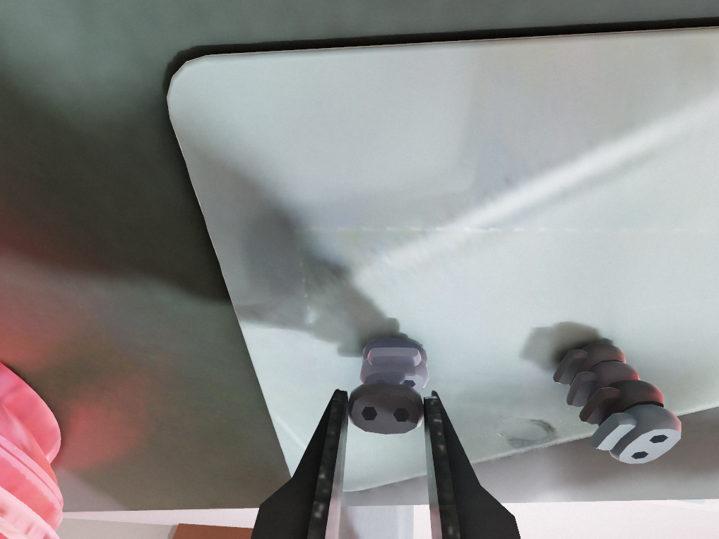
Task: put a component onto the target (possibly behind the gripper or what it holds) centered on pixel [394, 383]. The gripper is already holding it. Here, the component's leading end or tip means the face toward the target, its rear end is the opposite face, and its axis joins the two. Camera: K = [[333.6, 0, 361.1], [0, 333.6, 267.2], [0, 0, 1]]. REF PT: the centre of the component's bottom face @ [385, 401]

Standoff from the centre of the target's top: 6.3 mm
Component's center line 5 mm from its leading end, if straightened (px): [385, 416]
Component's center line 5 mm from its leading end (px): [385, 410]
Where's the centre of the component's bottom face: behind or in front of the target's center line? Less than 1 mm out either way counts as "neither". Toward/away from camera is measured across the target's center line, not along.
neither
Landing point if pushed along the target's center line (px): [385, 383]
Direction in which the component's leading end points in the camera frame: [0.08, -0.11, 0.99]
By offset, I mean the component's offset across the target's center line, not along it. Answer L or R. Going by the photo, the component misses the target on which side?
L
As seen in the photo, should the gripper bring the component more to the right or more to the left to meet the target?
It should bring it more to the right.
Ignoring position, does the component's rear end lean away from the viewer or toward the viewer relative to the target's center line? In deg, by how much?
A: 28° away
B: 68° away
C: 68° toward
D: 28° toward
D
